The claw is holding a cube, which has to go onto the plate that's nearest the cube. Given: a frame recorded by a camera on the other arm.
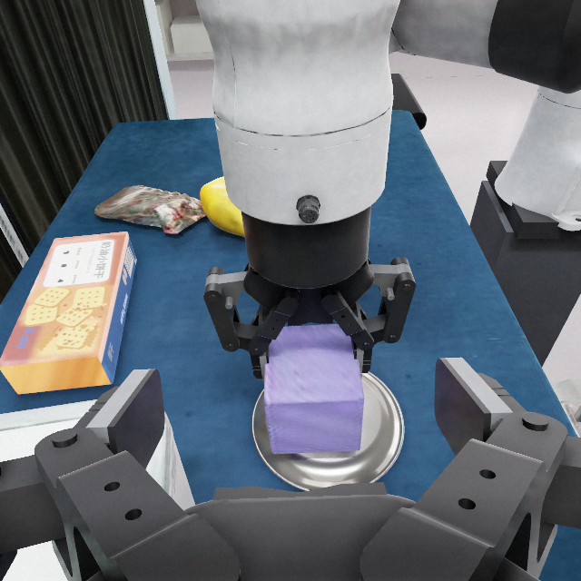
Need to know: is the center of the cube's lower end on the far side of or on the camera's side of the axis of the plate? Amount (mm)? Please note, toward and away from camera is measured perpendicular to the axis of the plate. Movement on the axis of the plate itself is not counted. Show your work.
Lower end at (313, 413), plate at (327, 411)
Gap along the axis ≈ 24.8 mm
Pushed straight on, it lands at (313, 429)
Its miss has a component of 18.0 px towards the camera
Scale that way ≈ 0.98 px/mm
Offset = 18.0 / 0.98 = 18.4 mm
Answer: camera's side, 18.4 mm

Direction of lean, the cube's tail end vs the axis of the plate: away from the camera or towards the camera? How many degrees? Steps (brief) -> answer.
If it were straight, the cube would be seen about 33° from end-on
It's seen about 33° from end-on
Its tail end leans 33 - 33 = 0°
Answer: 0 deg

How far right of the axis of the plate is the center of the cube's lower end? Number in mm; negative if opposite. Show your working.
Lower end at (313, 413), plate at (327, 411)
Gap along the axis ≈ 24.8 mm
Pushed straight on, it lands at (313, 429)
Its miss has a component of 13.6 px left
Scale that way ≈ 1.12 px/mm
Offset = 13.6 / 1.12 = 12.1 mm
Answer: -12.1

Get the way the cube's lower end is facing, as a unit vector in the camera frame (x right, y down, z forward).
[0.05, 0.74, 0.67]

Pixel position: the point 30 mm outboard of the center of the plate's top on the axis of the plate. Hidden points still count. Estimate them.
(328, 392)

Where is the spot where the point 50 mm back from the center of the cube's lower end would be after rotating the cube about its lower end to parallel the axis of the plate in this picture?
(313, 377)

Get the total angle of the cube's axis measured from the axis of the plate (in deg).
1 deg
